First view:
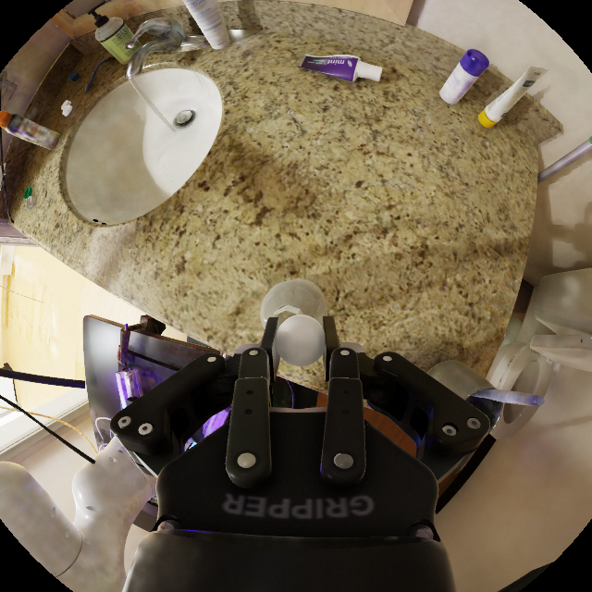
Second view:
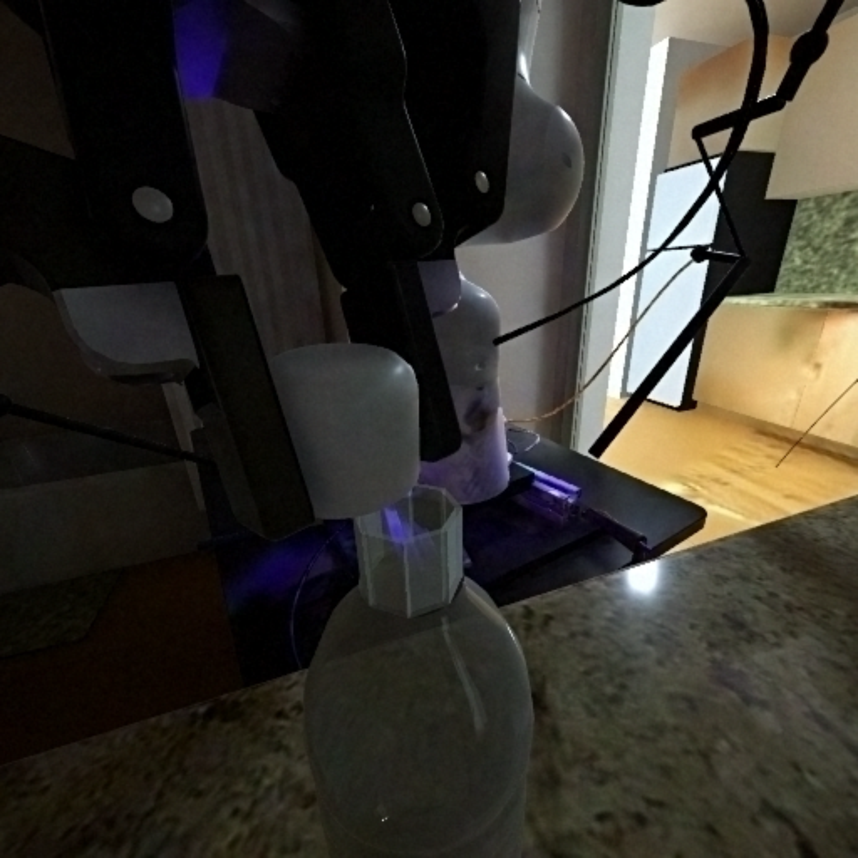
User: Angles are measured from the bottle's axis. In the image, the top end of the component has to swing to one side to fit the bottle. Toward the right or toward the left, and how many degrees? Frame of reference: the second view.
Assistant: Toward the left, 2°
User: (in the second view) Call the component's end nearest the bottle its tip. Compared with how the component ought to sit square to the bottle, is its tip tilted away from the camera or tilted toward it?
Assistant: Away from the camera
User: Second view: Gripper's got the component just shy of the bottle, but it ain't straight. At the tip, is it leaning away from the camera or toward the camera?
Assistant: Away
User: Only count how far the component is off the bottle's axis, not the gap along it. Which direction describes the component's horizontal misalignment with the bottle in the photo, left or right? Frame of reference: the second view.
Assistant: Left
